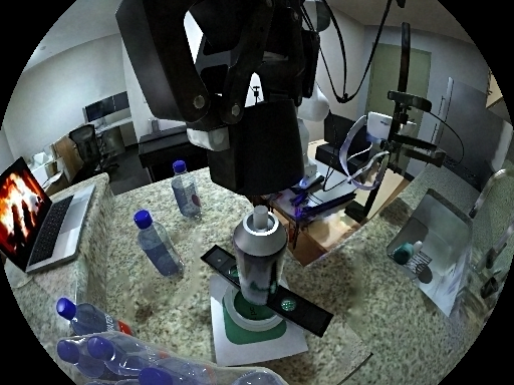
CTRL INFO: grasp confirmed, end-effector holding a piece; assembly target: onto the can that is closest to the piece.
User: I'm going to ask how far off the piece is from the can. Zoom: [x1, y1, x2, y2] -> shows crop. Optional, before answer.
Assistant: [170, 100, 320, 250]
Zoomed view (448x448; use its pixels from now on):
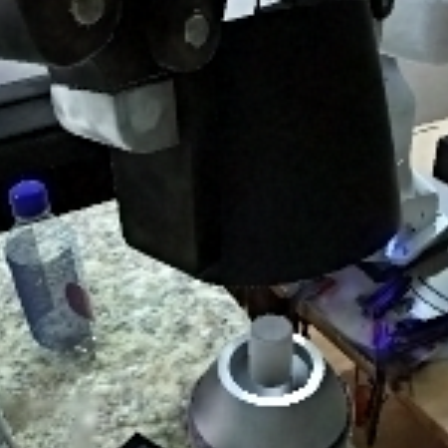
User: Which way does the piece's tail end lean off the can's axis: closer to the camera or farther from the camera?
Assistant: Farther
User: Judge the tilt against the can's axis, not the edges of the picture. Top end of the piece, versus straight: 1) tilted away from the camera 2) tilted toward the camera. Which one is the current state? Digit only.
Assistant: 1
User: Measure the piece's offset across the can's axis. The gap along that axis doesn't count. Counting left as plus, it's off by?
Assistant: -3.8 mm
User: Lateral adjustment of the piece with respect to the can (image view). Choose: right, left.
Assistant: Left
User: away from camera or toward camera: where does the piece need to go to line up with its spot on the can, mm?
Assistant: away from camera, 2.4 mm
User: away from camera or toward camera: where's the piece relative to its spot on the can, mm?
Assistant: toward camera, 2.4 mm
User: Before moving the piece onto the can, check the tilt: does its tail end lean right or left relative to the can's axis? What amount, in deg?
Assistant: 12 degrees left
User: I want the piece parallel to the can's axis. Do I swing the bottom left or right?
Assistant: Left
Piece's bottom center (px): (289, 231)
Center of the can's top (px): (271, 327)
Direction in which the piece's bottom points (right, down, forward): [0.21, 0.88, 0.43]
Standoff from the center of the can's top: 31.1 mm
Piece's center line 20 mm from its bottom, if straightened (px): (291, 149)
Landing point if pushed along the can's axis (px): (285, 334)
